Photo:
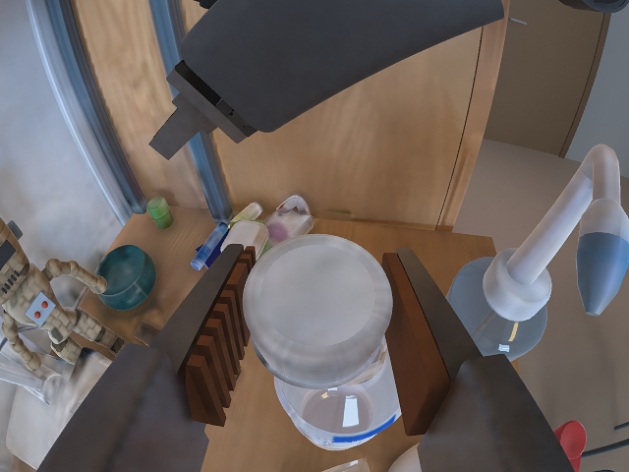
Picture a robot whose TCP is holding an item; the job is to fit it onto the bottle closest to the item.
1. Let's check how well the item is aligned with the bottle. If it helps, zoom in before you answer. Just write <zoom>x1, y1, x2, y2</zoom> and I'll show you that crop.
<zoom>200, 182, 490, 472</zoom>
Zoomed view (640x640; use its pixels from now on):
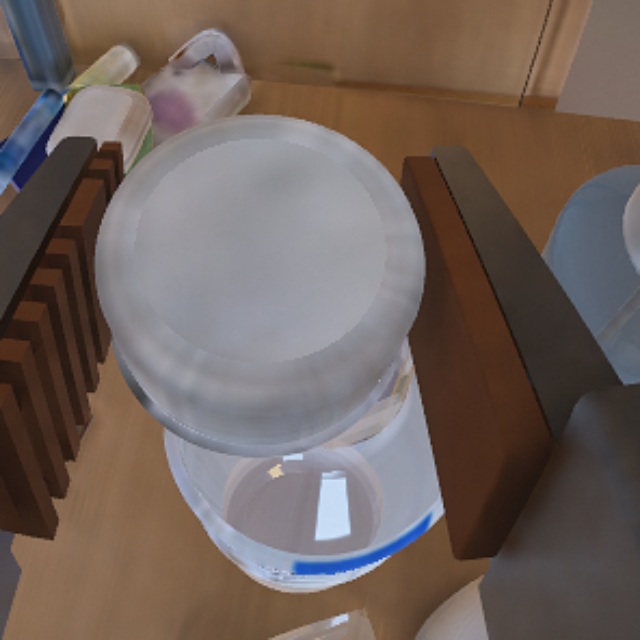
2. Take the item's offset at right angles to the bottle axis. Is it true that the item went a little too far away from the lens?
No
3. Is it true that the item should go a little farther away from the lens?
Yes
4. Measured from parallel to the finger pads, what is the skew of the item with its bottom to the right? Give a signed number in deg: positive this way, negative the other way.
-1
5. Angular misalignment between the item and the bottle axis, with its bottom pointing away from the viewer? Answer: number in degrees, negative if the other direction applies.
4
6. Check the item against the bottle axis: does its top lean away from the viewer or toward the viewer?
Toward
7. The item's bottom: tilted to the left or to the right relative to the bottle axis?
Left
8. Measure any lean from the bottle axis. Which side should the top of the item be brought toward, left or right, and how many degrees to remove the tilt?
Left, 3°
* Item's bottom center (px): [257, 315]
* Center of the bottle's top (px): [335, 343]
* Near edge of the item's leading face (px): [242, 458]
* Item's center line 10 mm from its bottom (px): [259, 276]
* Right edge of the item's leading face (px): [401, 324]
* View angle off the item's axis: 21°
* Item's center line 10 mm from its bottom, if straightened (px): [253, 268]
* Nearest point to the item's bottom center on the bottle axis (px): [348, 266]
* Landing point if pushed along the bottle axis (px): [263, 383]
